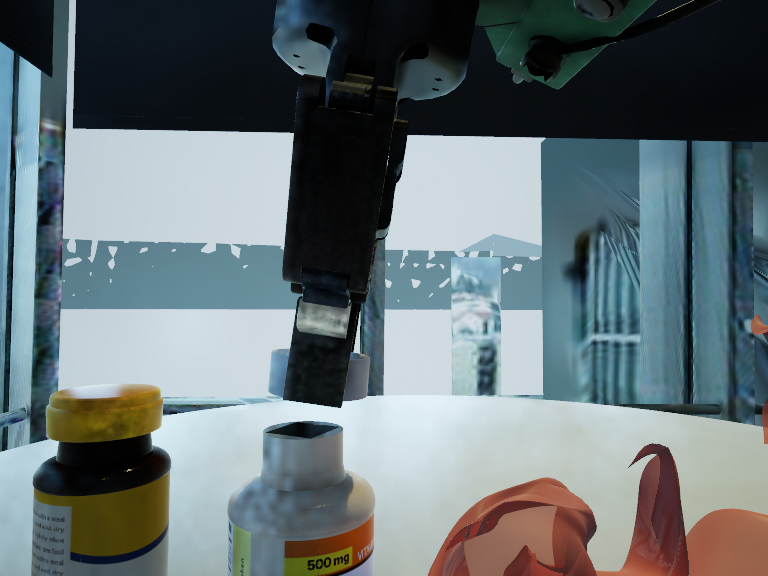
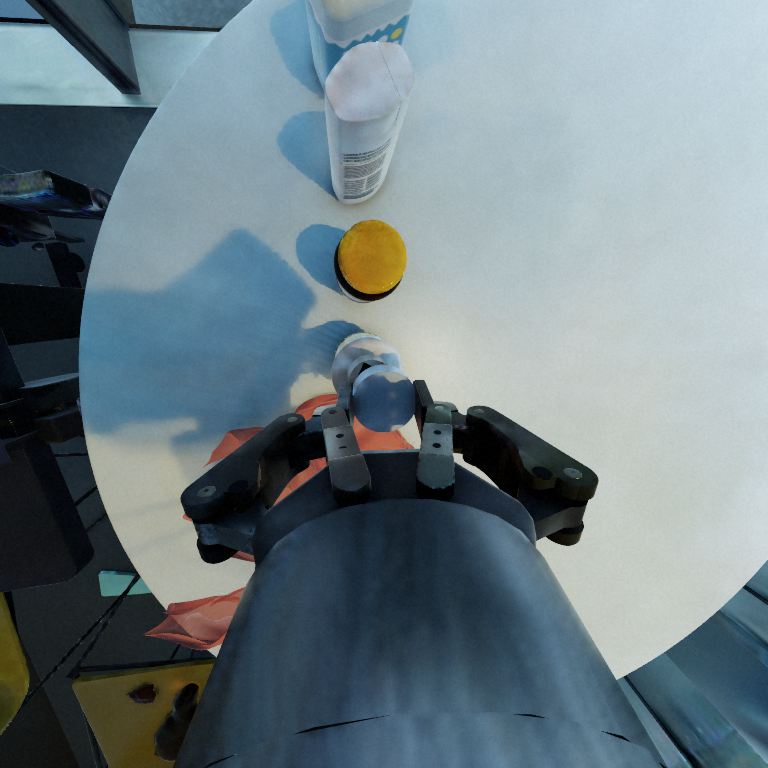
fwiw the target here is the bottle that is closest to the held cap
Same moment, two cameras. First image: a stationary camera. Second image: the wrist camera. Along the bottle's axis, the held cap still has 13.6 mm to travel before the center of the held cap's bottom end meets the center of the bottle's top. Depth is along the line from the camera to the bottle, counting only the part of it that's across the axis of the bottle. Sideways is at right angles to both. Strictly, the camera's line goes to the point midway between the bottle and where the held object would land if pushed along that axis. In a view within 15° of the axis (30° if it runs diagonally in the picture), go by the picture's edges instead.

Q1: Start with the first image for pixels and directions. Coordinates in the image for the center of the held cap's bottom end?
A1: (318, 392)
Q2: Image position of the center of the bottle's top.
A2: (303, 429)
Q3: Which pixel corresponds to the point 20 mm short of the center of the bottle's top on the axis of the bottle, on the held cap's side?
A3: (303, 377)
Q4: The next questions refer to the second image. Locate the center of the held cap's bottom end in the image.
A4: (382, 394)
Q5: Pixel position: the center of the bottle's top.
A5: (371, 382)
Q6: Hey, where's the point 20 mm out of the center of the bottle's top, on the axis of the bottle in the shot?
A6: (374, 389)
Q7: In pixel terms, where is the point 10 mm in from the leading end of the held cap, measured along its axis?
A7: (384, 399)
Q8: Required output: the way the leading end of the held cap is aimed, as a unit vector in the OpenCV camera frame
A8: [-0.13, -0.30, 0.94]
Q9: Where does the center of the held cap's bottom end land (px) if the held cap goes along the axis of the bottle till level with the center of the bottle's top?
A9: (379, 389)
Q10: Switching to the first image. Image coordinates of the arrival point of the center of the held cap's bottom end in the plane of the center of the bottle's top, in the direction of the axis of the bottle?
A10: (317, 426)
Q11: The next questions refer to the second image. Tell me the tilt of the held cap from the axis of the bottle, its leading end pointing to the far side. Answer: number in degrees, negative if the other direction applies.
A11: -4
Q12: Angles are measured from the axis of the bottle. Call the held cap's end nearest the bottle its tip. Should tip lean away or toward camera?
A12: away
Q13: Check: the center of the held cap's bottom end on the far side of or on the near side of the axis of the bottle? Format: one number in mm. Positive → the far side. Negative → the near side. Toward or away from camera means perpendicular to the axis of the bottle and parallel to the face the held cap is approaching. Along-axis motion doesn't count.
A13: 6.6
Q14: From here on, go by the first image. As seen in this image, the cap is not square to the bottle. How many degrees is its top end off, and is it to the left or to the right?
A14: 4 degrees, to the right
